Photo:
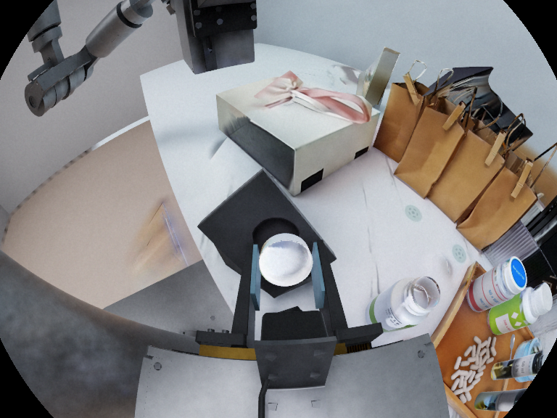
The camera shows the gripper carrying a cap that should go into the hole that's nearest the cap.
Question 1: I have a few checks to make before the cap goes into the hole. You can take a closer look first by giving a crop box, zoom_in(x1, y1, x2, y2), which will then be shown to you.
zoom_in(230, 190, 340, 300)
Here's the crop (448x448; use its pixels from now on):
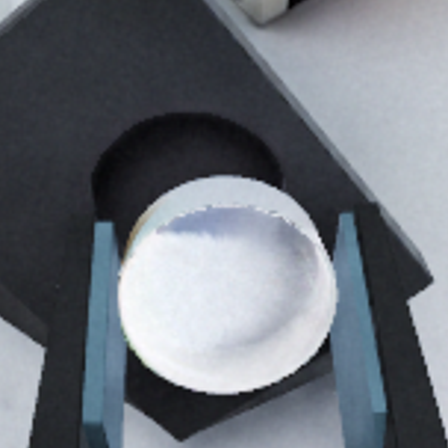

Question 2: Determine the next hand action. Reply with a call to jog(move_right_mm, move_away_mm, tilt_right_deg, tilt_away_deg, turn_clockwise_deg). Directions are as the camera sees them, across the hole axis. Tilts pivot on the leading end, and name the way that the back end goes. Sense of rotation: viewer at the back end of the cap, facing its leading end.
jog(-6.3, -6.2, 0, 5, 0)
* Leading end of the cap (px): x=223, y=267
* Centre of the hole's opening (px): x=187, y=204
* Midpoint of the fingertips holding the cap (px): x=225, y=266
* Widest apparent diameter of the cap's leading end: 199 px
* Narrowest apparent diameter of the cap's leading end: 174 px
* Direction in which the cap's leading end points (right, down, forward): [-0.01, -0.27, 0.96]
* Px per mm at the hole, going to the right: 4.9
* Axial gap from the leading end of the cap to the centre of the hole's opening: 14.6 mm
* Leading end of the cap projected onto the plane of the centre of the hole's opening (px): x=220, y=228
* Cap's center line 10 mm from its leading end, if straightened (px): x=226, y=297
